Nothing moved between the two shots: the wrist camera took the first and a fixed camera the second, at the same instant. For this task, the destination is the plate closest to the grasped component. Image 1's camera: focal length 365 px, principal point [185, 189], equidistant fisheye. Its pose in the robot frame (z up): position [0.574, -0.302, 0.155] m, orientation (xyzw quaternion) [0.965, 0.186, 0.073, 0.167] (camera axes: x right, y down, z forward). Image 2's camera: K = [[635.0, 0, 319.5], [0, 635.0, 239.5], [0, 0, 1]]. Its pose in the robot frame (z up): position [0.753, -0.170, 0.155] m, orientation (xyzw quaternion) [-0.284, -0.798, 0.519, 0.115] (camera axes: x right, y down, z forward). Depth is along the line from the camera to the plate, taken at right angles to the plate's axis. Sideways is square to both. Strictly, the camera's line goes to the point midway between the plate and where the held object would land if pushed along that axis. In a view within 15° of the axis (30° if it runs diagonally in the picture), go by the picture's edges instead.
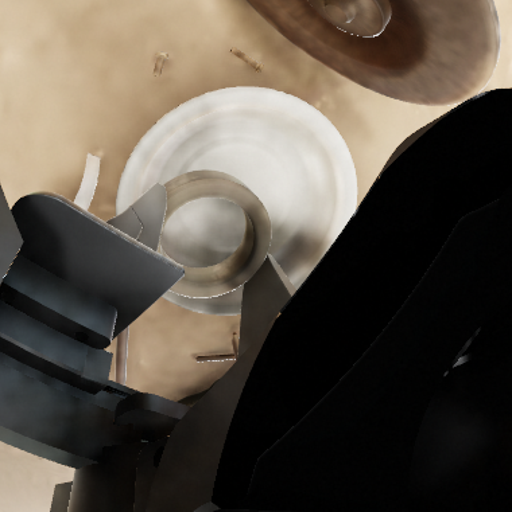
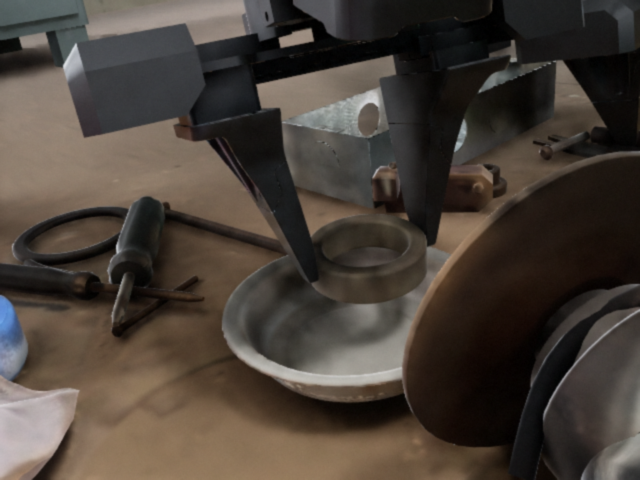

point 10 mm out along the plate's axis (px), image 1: [250, 228]
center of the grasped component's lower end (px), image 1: [202, 228]
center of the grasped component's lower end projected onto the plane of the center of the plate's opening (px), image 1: [201, 225]
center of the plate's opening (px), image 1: [245, 217]
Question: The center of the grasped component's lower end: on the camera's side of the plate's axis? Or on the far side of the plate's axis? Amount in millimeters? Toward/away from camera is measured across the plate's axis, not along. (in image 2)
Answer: far side, 16.9 mm
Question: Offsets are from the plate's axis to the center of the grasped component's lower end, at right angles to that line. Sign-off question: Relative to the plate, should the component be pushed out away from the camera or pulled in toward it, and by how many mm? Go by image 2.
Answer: In toward the camera, 16.9 mm
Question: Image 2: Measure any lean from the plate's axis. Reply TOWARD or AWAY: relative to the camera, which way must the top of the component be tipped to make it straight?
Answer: AWAY
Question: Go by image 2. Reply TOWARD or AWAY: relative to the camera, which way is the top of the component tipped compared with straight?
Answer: TOWARD
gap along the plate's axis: 2.6 mm
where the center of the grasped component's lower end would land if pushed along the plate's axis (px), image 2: [368, 275]
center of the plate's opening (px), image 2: [353, 298]
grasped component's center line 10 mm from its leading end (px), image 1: [206, 239]
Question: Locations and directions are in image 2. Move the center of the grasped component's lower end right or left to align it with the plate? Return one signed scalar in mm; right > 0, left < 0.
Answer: -6.7
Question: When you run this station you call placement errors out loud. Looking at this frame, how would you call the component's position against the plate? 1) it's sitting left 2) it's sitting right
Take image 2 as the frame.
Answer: 2
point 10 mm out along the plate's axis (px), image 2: [351, 276]
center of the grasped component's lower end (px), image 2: [367, 270]
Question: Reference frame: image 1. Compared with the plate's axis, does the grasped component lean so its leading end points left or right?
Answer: left
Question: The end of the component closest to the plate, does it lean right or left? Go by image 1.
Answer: It leans left.
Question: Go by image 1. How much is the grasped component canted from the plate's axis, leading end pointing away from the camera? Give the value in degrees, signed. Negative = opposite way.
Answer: 1.0
